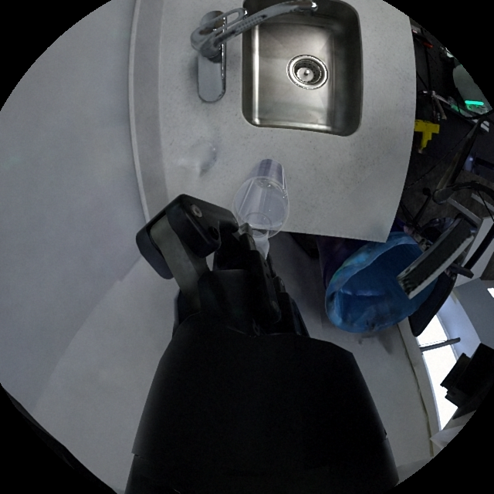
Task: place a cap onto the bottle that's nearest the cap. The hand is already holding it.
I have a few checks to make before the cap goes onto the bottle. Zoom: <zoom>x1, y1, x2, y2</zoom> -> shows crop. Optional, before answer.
<zoom>210, 180, 310, 280</zoom>
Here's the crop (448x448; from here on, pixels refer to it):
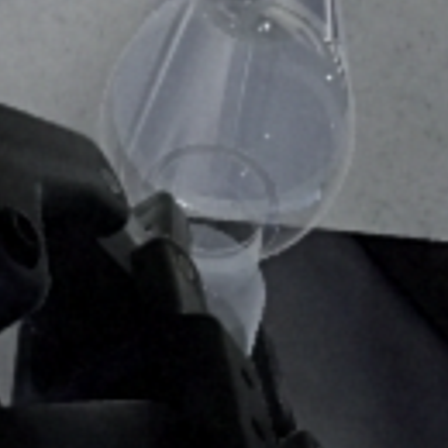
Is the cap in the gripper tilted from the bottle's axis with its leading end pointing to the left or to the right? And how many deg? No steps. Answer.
6° right
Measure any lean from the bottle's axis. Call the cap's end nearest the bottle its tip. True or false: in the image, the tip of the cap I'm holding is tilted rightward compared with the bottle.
True
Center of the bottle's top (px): [208, 211]
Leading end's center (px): [191, 287]
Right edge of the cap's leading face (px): [263, 308]
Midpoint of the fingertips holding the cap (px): [181, 288]
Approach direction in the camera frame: [0.15, -0.55, 0.82]
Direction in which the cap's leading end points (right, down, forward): [0.26, -0.56, 0.79]
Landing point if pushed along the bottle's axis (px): [208, 212]
